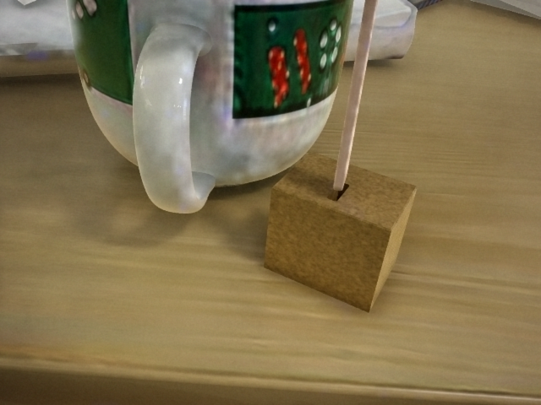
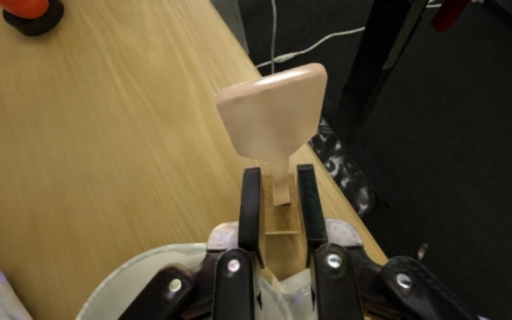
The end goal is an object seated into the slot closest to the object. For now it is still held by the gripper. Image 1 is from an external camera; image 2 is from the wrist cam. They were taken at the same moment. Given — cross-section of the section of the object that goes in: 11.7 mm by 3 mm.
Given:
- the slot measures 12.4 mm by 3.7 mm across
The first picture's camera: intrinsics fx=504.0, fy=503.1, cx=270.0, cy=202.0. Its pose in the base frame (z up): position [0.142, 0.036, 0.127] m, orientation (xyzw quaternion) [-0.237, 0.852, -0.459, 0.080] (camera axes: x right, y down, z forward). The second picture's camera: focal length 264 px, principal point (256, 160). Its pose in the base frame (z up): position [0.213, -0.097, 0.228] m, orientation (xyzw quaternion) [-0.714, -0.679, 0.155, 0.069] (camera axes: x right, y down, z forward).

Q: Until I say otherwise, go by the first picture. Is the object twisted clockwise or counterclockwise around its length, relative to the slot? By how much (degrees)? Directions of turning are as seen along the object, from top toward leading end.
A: 13 degrees counterclockwise
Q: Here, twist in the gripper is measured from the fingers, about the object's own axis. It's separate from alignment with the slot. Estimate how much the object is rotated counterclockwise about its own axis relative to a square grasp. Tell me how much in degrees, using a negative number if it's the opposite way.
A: 13
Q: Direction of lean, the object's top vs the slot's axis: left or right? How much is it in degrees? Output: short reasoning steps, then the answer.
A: Leading end at (339, 184)
50 mm back along its center line: (365, 33)
If it were straight, that would be at (368, 32)
The difference has a component of 2.3 px left
At about 3.67 px/mm, that's 2.3 / 3.67 = 0.6 mm
Its top leans asin(0.6 / 50) = 1° that way, so its leading end points right
Final answer: 1 degree left
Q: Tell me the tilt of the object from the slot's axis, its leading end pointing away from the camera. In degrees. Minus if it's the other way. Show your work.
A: If it were straight, the object would be seen about 59° from end-on
It's seen about 58° from end-on
Its top leans 59 - 58 = 1° closer to the camera, so its leading end points farther from the camera
Final answer: 1
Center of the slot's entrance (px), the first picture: (338, 191)
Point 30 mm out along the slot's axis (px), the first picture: (354, 108)
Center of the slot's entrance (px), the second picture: (282, 202)
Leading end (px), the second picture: (282, 202)
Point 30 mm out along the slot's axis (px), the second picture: (280, 195)
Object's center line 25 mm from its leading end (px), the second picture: (281, 196)
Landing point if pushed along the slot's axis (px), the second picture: (282, 202)
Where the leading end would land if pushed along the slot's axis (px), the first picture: (338, 191)
